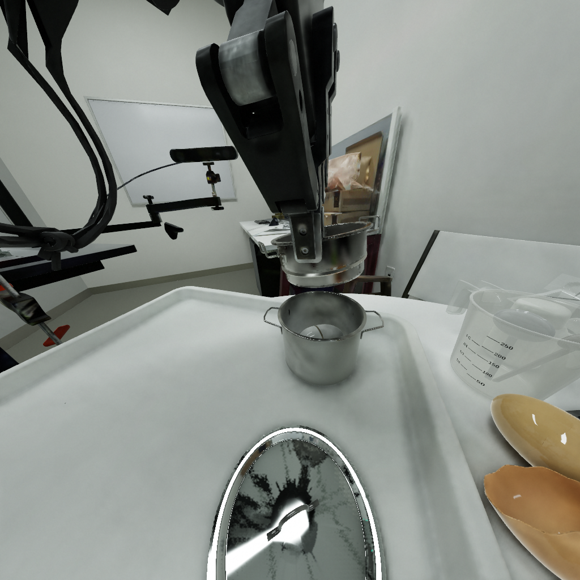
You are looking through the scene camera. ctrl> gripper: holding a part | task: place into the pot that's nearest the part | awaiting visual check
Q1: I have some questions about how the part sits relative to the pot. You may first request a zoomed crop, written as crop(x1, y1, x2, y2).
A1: crop(260, 220, 430, 390)
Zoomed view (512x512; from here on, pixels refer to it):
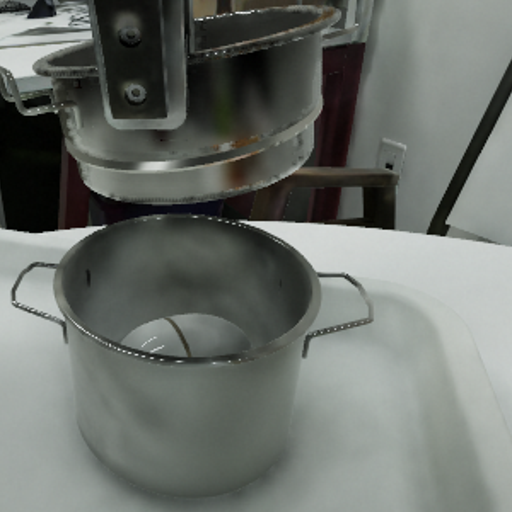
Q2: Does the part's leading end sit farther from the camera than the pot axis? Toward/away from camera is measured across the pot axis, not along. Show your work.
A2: Bottom at (191, 160), pot at (181, 271)
Gap along the axis ≈ 37.5 mm
Pushed straight in, it lands at (189, 247)
Its miss has a component of 24.3 px farther from the camera
Scale that way ≈ 1.38 px/mm
Offset = 24.3 / 1.38 = 17.6 mm
Final answer: yes
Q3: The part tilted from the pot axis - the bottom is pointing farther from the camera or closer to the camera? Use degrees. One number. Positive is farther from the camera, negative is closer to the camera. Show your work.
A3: Bottom at (191, 160)
10 mm back along its center line: (188, 135)
If it were straight, that would be at (192, 135)
The difference has a component of 0.3 px farther from the camera
At about 0.9 px/mm, that's 0.3 / 0.9 = 0.3 mm
Its rear end leans asin(0.3 / 10) = 2° that way, so its bottom points closer to the camera
Final answer: -2
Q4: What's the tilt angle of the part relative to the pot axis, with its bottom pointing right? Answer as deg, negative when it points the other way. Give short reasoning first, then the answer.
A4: Bottom at (191, 160)
10 mm back along its center line: (188, 135)
If it were straight, that would be at (192, 135)
The difference has a component of 3.7 px left
At about 2.82 px/mm, that's 3.7 / 2.82 = 1.3 mm
Its rear end leans asin(1.3 / 10) = 7° that way, so its bottom points right
Final answer: 7
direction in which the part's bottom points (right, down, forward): [0.19, 0.90, 0.40]
